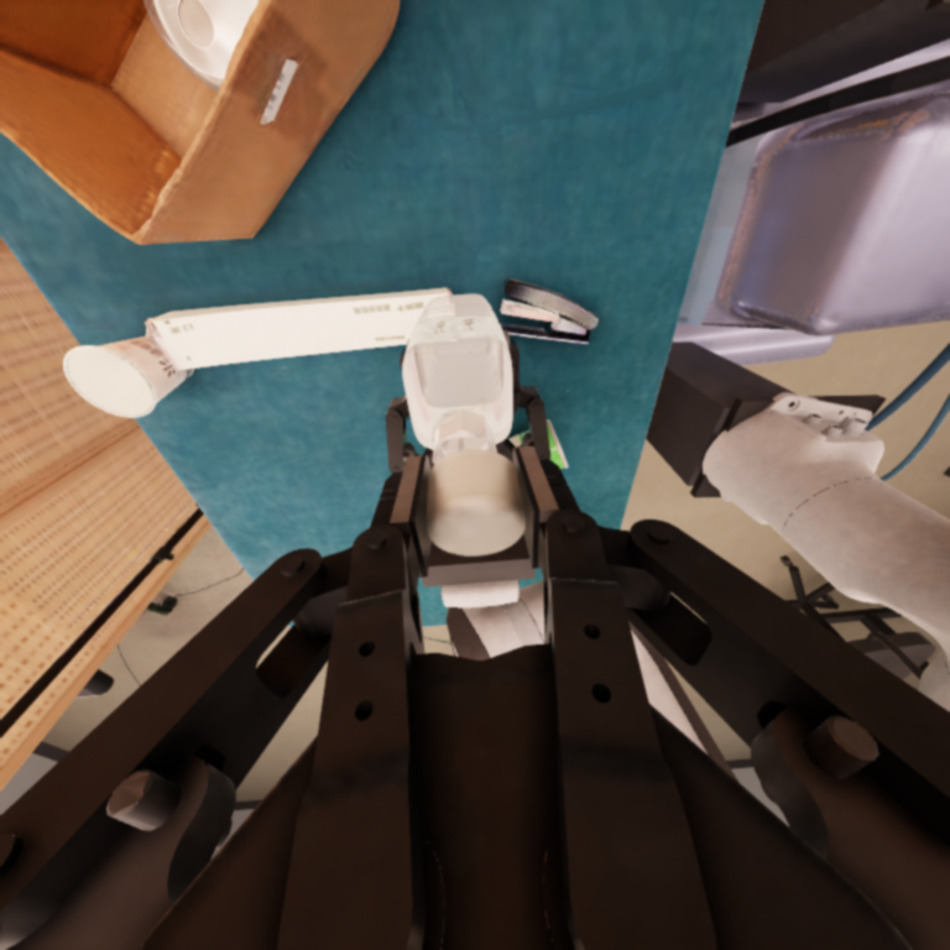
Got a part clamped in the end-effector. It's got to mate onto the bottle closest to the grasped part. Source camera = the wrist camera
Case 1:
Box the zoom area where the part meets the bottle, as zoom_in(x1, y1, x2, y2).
zoom_in(360, 380, 530, 550)
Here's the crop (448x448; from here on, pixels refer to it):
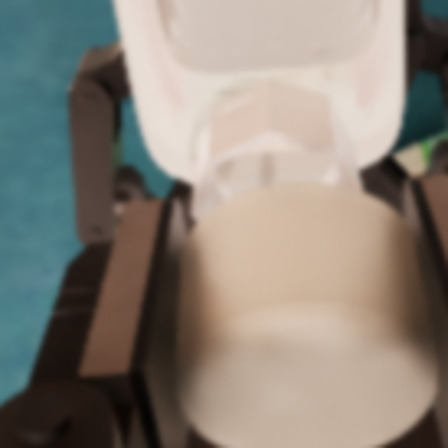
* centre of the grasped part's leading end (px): (299, 269)
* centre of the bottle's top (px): (277, 207)
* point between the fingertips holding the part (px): (298, 271)
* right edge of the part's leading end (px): (419, 263)
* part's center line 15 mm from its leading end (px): (305, 359)
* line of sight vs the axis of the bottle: 33.7°
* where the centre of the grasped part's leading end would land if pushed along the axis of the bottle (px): (294, 192)
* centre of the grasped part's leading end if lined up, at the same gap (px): (279, 285)
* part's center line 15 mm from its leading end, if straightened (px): (303, 345)
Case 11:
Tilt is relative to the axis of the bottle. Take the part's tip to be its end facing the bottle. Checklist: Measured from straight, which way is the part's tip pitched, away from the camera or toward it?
The tip is pitched 10.2° toward the camera.
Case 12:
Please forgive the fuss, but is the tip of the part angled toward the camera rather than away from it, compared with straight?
Yes
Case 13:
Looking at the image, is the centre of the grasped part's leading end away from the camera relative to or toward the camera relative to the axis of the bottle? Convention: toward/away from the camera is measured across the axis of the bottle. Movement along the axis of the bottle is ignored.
toward
